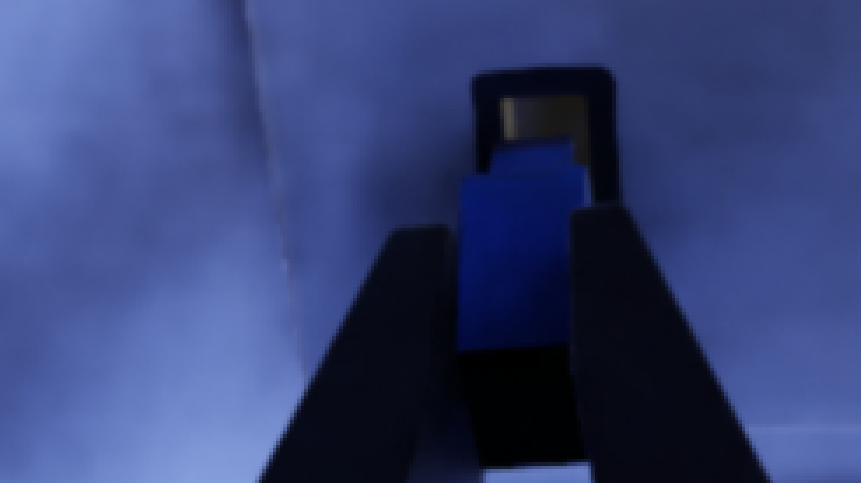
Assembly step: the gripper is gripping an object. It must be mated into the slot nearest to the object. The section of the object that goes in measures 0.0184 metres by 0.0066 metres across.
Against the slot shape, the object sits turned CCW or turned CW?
CCW
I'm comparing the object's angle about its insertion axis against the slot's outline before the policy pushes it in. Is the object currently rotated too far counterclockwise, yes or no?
Yes.
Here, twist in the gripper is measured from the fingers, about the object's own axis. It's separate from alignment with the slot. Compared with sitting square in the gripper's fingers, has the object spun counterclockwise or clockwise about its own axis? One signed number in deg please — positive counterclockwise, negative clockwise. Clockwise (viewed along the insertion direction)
-1
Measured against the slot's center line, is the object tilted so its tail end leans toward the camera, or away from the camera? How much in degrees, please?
Toward, 1°
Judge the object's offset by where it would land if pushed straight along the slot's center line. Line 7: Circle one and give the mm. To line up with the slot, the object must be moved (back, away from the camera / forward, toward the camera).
Forward, toward the camera, 1.9 mm
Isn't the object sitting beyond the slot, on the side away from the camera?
Yes
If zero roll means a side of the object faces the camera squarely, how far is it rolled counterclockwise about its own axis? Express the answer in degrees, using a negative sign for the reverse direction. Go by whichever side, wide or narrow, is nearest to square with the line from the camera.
12
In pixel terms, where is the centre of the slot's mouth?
[551, 197]
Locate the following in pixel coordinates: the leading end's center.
[548, 234]
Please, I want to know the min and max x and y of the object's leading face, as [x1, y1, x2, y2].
[495, 132, 599, 331]
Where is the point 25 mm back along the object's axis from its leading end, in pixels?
[532, 401]
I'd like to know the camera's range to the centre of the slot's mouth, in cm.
12.7 cm
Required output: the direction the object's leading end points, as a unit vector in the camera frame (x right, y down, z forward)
[0.07, -0.33, 0.94]
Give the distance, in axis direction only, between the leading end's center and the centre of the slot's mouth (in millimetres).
3.2 mm
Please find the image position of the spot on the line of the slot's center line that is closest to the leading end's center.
[549, 214]
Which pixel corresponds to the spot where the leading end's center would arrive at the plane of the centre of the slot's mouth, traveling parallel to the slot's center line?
[549, 217]
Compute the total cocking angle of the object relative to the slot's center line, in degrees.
1°
